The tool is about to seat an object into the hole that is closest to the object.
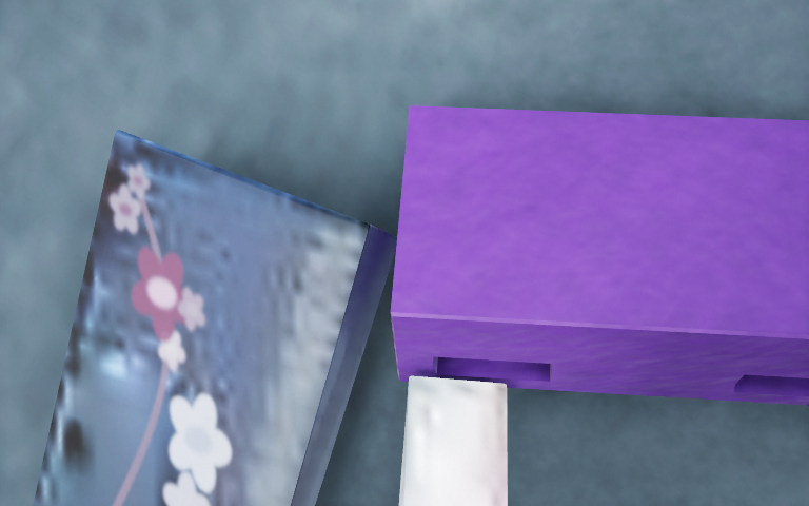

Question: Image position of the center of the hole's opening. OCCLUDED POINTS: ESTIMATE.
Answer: (492, 369)
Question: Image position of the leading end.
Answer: (457, 385)
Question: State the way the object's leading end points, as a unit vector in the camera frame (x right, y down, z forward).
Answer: [0.07, -0.87, 0.48]
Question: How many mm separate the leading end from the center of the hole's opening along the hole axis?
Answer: 2 mm
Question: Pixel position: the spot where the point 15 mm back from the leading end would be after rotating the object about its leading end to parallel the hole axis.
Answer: (453, 458)
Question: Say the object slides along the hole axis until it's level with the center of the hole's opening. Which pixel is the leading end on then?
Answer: (457, 377)
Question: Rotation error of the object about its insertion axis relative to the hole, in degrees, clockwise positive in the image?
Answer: +7
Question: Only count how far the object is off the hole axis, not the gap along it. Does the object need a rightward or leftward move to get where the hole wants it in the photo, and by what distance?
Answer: Rightward, 7 mm
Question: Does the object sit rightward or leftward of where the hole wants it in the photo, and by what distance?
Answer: Leftward, 7 mm
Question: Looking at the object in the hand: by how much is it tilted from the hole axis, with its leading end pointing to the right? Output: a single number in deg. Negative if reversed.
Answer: -1
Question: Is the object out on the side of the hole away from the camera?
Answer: Yes
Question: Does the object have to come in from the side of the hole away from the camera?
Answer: Yes
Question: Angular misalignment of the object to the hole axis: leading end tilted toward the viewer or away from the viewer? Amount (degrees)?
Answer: away, 1°
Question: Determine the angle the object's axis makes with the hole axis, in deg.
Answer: 1°
